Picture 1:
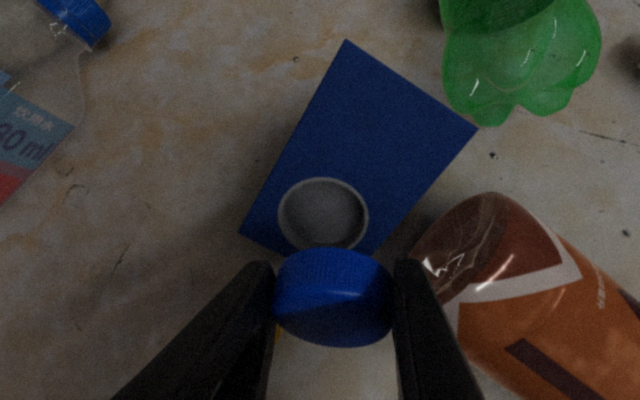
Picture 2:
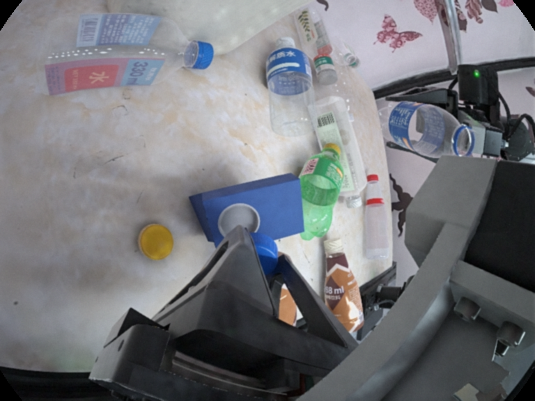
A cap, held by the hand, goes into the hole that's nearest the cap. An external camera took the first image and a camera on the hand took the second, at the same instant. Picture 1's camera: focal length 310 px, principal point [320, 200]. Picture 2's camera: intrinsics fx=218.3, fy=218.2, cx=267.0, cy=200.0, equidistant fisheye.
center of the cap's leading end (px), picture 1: [334, 282]
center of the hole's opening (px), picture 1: [322, 219]
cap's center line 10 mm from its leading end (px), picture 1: [330, 319]
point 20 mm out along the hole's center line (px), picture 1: [318, 251]
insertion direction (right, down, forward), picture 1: [0.07, -0.44, 0.89]
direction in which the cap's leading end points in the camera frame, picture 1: [0.14, -0.68, 0.72]
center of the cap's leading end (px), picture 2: [254, 250]
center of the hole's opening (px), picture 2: [239, 223]
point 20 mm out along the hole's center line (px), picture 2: [243, 235]
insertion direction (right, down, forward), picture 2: [-0.26, -0.34, 0.90]
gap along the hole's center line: 35.4 mm
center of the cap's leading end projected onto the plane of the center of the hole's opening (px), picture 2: [245, 226]
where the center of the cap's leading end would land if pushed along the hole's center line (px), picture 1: [337, 215]

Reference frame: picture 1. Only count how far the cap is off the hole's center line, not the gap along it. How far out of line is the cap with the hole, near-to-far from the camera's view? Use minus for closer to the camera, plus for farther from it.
-1.9 mm

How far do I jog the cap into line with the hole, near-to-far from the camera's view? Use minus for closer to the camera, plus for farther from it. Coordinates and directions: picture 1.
+1.9 mm

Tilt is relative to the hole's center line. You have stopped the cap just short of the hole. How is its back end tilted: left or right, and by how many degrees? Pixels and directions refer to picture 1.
Left, 3°

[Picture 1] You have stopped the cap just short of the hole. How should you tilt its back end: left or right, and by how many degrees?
Right, 3°

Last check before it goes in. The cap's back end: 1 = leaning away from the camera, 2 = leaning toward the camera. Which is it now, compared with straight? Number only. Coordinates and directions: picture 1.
1

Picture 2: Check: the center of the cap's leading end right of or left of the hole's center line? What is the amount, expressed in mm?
right, 3.7 mm

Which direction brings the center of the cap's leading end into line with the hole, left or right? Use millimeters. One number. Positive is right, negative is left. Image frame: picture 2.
-3.7
